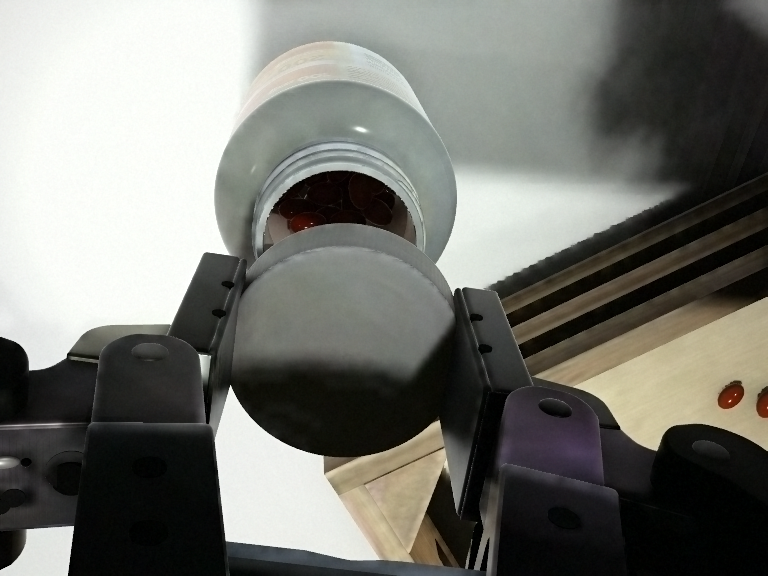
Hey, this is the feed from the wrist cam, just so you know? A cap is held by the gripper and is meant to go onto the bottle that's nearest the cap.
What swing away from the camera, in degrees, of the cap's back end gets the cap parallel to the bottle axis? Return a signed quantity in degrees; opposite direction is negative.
1
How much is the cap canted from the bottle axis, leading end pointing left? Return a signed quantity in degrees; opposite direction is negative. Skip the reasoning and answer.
-3
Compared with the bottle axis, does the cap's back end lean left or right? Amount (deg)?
left, 3 degrees
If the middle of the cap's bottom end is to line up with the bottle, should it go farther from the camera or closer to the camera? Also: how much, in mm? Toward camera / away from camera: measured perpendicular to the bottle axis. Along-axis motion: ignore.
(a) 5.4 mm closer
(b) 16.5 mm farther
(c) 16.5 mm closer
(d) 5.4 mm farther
a
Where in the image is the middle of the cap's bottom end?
(345, 329)
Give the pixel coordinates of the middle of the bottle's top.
(340, 244)
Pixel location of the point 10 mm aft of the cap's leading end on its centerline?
(343, 356)
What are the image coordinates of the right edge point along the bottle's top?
(425, 238)
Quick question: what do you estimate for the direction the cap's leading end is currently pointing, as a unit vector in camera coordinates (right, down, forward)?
[-0.02, -0.40, 0.92]
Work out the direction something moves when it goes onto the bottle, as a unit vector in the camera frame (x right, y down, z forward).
[-0.08, -0.40, 0.91]
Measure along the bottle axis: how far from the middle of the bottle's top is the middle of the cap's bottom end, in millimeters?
28.1 mm
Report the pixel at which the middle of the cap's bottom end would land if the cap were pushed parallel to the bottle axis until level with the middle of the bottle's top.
(340, 269)
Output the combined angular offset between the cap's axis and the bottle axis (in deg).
3 degrees
